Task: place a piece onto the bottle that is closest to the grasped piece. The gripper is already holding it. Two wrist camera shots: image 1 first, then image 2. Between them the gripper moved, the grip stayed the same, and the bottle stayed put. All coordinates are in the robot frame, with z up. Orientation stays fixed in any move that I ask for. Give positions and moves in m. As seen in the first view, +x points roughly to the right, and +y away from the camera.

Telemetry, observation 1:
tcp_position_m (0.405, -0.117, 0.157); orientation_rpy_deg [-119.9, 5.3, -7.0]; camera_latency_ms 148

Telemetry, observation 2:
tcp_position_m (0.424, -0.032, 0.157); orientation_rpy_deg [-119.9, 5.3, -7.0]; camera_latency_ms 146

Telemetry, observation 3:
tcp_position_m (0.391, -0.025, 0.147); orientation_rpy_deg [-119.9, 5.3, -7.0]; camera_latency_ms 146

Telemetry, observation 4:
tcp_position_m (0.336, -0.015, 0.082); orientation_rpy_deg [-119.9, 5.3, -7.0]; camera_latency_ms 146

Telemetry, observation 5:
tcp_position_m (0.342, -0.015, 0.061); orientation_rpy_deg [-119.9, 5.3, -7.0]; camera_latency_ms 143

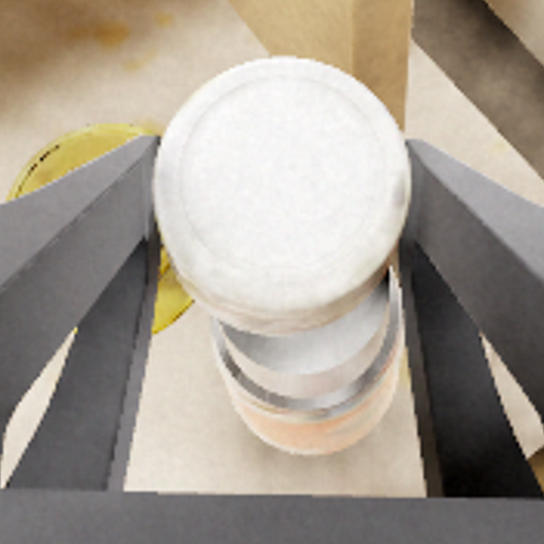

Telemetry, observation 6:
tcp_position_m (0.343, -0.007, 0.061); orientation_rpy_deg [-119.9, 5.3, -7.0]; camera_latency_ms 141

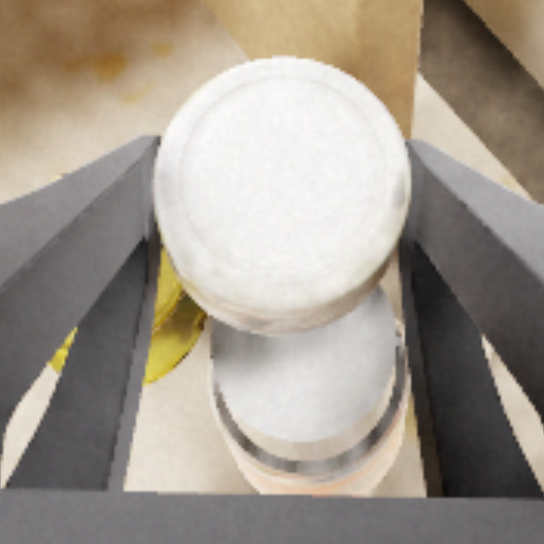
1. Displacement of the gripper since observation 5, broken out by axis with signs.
(0.001, 0.008, 0.000)

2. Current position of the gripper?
(0.343, -0.007, 0.061)

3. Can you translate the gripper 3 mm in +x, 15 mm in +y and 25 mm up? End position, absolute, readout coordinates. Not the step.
(0.346, 0.008, 0.086)

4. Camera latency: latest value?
141 ms
